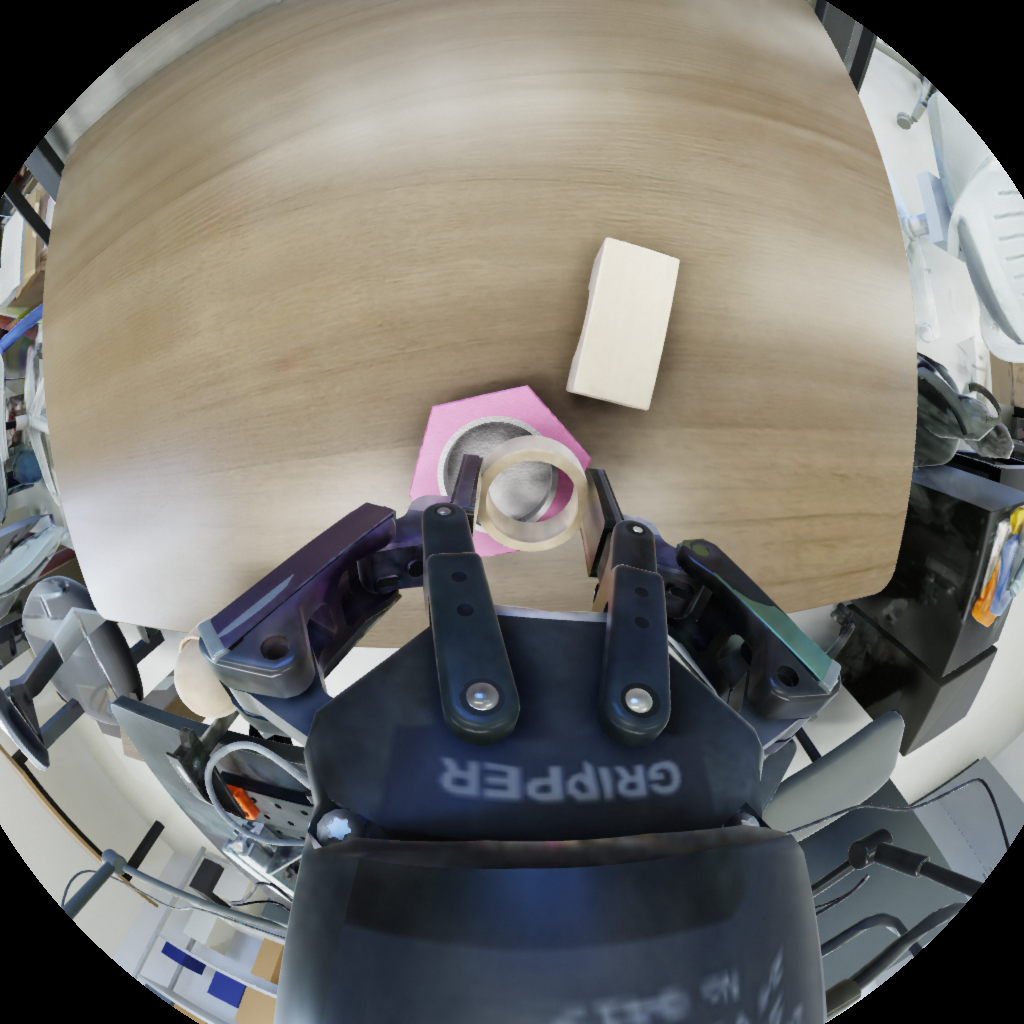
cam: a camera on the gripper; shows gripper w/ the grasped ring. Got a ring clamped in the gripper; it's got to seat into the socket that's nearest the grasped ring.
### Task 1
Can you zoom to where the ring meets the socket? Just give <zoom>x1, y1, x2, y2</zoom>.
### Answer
<zoom>380, 300, 710, 630</zoom>
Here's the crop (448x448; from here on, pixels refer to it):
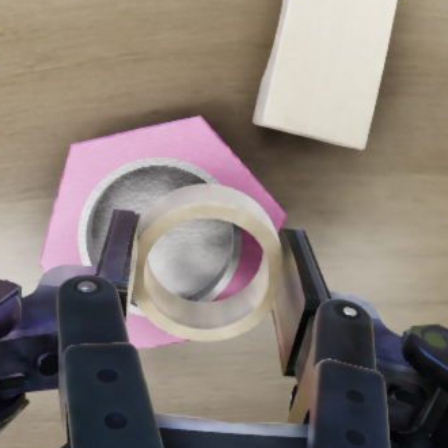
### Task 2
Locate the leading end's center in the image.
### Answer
[205, 252]
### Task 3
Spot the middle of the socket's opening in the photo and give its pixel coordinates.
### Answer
[159, 240]
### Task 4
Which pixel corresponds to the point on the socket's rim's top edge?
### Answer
[158, 165]
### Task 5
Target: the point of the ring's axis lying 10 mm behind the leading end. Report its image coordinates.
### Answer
[206, 268]
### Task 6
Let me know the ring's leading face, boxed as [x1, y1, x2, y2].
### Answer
[132, 182, 277, 313]
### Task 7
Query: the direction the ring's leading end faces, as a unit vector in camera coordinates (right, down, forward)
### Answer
[0.02, -0.49, 0.87]
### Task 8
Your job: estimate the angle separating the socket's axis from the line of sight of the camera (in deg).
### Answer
13
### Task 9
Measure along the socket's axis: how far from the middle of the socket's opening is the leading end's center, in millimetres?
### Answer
Can't tell exactly from nearly end-on: probably 0 to 12 mm. A look from the side would settle it.
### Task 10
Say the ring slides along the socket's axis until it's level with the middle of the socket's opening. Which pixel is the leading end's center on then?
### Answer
[205, 247]
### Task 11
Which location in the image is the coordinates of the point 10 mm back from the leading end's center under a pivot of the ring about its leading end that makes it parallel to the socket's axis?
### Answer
[205, 260]
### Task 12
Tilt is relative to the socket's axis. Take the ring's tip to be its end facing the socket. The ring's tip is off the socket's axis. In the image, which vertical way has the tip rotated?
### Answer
Up
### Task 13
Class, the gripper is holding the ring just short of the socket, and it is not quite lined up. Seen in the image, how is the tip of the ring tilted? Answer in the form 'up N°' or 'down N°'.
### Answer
up 12°
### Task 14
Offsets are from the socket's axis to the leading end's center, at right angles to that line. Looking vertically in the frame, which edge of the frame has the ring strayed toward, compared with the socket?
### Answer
The bottom edge
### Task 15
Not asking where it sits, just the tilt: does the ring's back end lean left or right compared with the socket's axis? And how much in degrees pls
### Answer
1° right
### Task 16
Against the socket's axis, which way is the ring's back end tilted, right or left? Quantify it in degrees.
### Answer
1° right
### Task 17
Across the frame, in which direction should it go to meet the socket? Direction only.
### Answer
left
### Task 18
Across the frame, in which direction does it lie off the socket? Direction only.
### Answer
right
